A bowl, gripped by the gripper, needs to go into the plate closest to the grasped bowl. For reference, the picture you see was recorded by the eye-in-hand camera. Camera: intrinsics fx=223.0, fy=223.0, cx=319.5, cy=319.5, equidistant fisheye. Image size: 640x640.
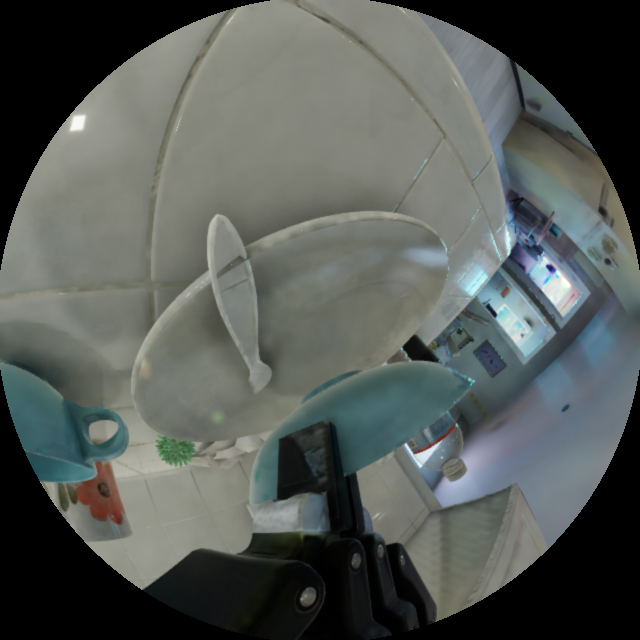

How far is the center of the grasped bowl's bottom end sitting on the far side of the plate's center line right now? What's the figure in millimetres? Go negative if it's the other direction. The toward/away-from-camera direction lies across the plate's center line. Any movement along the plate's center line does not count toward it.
3.2
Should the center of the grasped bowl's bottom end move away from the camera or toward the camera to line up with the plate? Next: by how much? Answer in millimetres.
Toward, 3.2 mm
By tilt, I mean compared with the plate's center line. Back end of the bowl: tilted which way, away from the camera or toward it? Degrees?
Toward the camera, 4°
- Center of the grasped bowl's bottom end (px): (334, 391)
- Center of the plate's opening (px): (318, 374)
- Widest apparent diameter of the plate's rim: 337 px
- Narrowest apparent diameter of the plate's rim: 158 px
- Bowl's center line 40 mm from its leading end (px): (364, 444)
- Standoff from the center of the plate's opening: 14.3 mm
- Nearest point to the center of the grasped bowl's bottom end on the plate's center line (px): (329, 392)
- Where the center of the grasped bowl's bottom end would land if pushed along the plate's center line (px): (323, 373)
